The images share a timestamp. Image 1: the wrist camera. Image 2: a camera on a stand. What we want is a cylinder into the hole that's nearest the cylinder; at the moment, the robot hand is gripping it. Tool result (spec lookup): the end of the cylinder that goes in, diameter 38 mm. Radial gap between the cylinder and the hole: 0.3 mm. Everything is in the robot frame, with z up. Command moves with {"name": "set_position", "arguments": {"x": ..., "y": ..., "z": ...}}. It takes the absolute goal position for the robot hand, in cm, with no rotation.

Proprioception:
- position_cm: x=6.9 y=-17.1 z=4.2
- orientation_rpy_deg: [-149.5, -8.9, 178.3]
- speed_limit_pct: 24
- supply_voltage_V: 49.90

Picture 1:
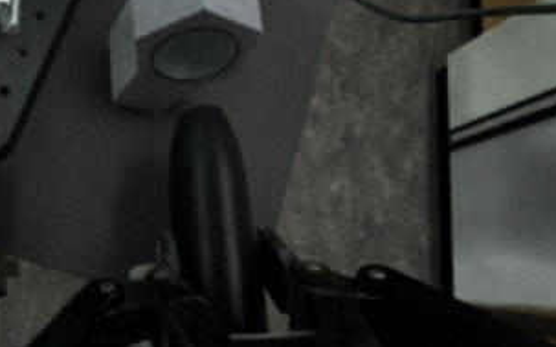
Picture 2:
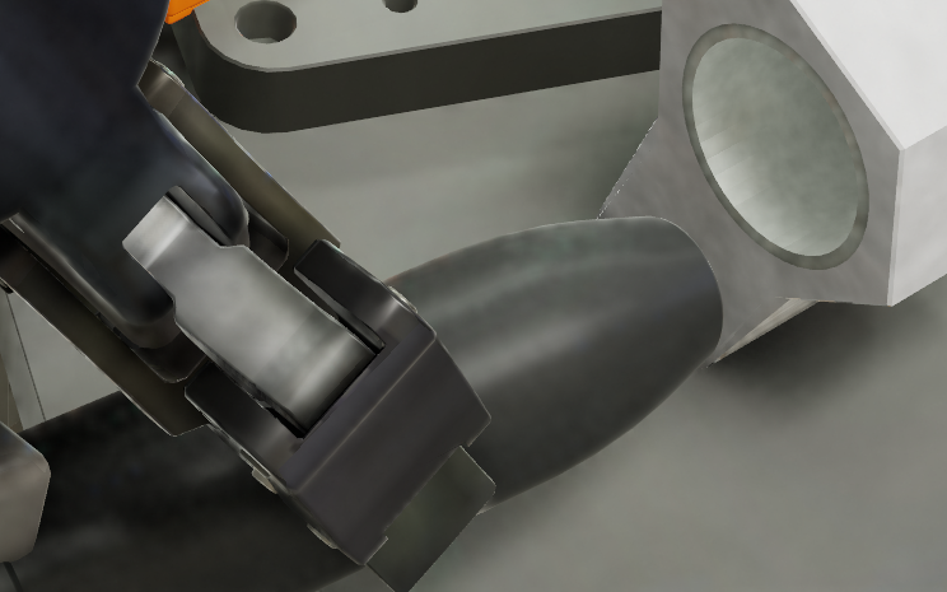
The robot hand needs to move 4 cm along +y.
{"name": "set_position", "arguments": {"x": 6.9, "y": -13.1, "z": 4.2}}
